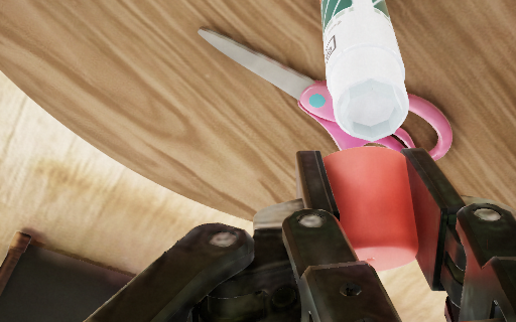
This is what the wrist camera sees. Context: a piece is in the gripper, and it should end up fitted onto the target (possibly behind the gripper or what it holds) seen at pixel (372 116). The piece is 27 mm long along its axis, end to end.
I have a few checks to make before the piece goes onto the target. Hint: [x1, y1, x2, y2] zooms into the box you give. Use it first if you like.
[220, 0, 490, 270]
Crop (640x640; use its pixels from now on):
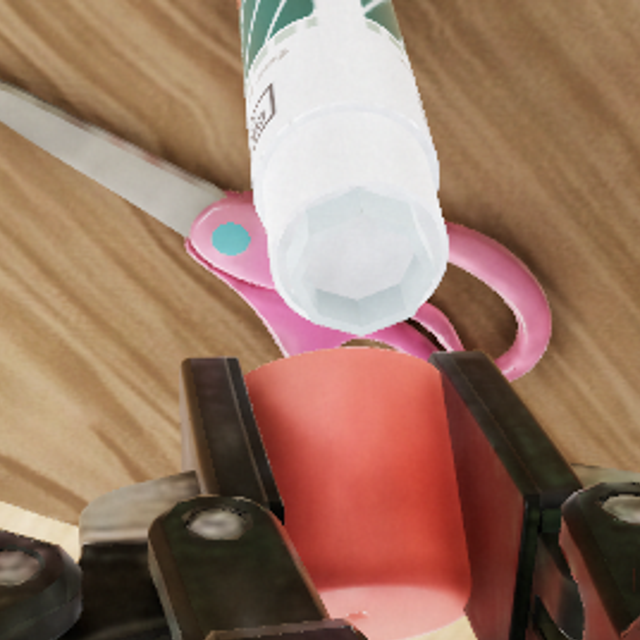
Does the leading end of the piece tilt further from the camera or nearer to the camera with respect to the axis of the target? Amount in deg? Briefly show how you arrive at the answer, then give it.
If it were straight, the piece would be seen about 38° from end-on
It's seen about 65° from end-on
Its back end leans 65 - 38 = 27° further from the camera, so its leading end points nearer to the camera
=> Nearer, 27°
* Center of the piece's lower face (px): [330, 399]
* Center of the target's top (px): [362, 277]
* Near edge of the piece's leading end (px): [319, 348]
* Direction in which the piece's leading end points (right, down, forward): [-0.04, -0.89, 0.45]
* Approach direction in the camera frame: [0.05, -0.61, 0.79]
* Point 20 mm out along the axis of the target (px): [378, 369]
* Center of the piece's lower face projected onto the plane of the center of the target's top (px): [315, 280]
